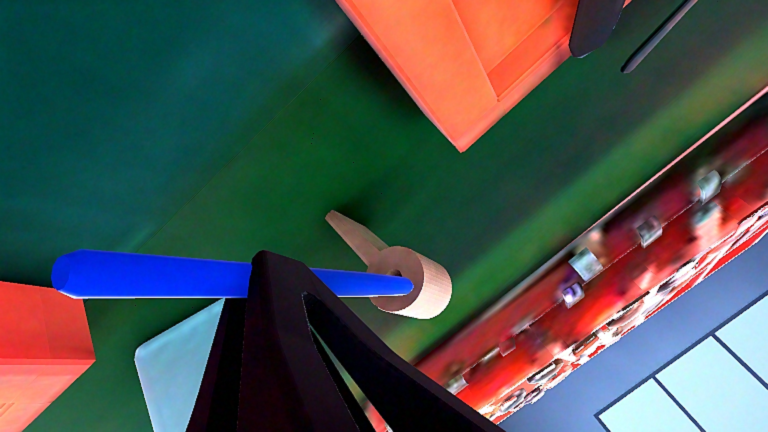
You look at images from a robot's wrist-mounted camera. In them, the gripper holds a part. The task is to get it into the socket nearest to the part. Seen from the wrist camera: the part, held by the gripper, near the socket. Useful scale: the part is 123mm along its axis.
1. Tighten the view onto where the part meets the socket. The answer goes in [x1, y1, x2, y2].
[370, 240, 470, 340]
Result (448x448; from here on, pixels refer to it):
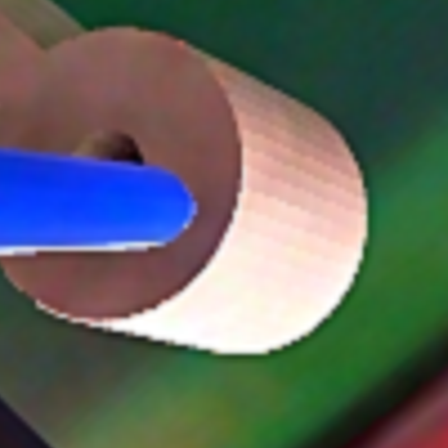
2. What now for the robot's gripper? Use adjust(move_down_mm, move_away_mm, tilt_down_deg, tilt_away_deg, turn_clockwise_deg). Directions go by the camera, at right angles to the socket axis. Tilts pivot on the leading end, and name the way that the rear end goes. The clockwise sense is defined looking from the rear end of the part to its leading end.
adjust(-0.8, 9.4, -7, 1, 0)
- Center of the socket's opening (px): (106, 171)
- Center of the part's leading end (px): (179, 207)
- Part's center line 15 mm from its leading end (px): (95, 204)
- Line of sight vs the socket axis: 28°
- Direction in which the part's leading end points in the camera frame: [0.49, 0.15, 0.86]
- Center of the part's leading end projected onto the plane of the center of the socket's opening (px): (192, 212)
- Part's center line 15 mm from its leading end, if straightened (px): (101, 180)
